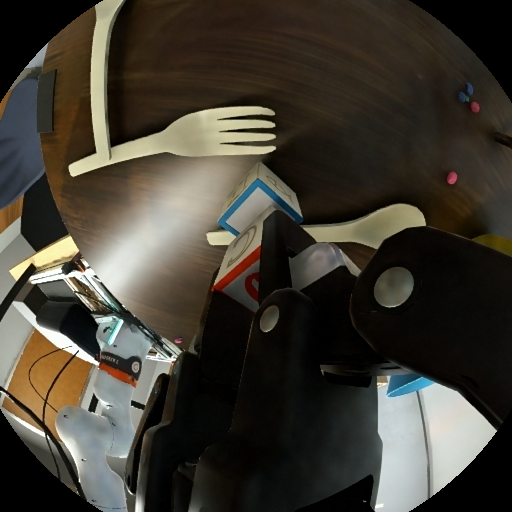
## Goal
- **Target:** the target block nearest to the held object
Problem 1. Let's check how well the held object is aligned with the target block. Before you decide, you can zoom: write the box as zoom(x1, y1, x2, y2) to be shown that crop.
zoom(180, 120, 360, 300)
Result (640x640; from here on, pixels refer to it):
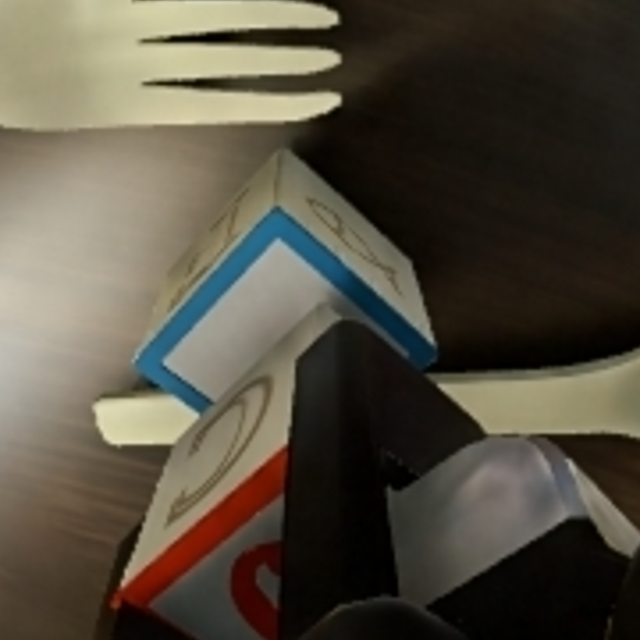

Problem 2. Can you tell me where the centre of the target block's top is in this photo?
(283, 361)

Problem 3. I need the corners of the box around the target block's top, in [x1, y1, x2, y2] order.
[126, 205, 446, 485]

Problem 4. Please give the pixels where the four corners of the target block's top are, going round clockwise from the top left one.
(275, 205), (446, 356), (289, 485), (126, 369)

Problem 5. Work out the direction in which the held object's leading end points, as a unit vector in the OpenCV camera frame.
[0.13, -0.59, 0.80]

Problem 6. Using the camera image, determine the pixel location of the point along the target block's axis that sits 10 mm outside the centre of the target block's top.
(278, 405)

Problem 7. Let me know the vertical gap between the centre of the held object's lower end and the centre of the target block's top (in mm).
3

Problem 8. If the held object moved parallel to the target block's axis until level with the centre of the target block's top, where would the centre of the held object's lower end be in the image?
(328, 430)

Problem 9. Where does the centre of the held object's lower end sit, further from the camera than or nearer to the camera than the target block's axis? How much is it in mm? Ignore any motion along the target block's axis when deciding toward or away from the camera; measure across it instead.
10 mm further

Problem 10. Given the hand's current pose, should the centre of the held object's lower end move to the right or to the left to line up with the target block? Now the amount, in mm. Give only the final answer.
6 mm left

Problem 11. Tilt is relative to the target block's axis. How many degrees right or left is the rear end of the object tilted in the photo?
3° left.

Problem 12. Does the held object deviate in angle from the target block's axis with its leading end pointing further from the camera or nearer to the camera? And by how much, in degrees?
4° further

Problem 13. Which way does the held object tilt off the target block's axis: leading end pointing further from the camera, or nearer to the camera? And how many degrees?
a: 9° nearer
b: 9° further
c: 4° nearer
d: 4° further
d
